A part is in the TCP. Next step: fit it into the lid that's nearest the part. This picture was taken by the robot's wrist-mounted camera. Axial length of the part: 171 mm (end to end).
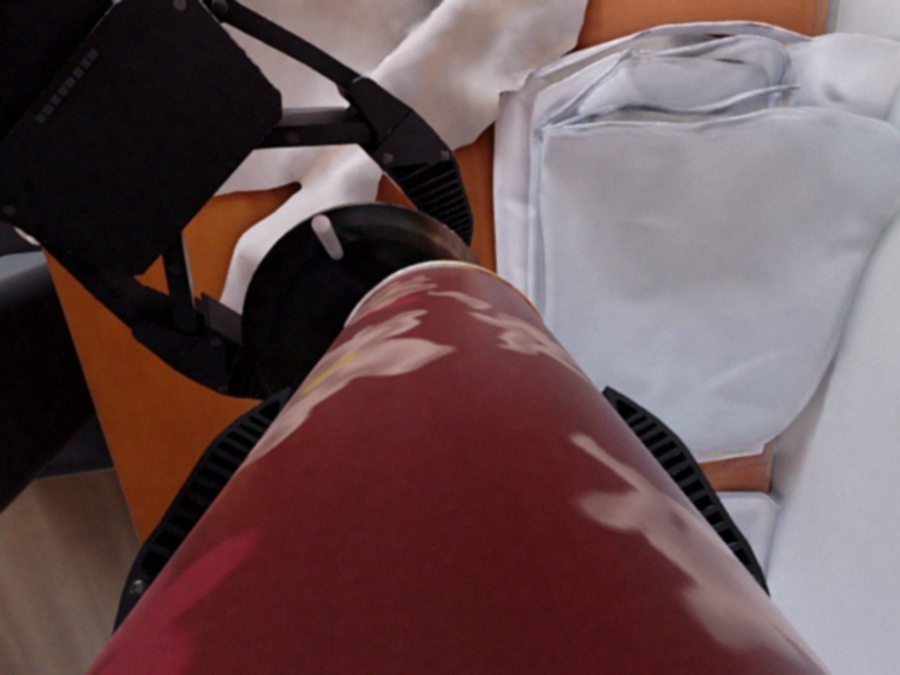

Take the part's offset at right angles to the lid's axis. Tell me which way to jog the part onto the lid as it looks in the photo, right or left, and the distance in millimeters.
Left, 21.3 millimeters

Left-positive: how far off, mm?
-21.3 mm

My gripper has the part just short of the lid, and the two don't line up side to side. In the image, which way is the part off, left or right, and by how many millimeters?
Right, 21.3 mm

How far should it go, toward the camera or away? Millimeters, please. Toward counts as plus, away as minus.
+4.5 mm

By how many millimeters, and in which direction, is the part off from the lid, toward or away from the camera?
4.5 mm away from the camera

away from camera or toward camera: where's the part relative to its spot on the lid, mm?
away from camera, 4.5 mm

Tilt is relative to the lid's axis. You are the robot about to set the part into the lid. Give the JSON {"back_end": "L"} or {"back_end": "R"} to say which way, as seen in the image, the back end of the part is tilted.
{"back_end": "L"}
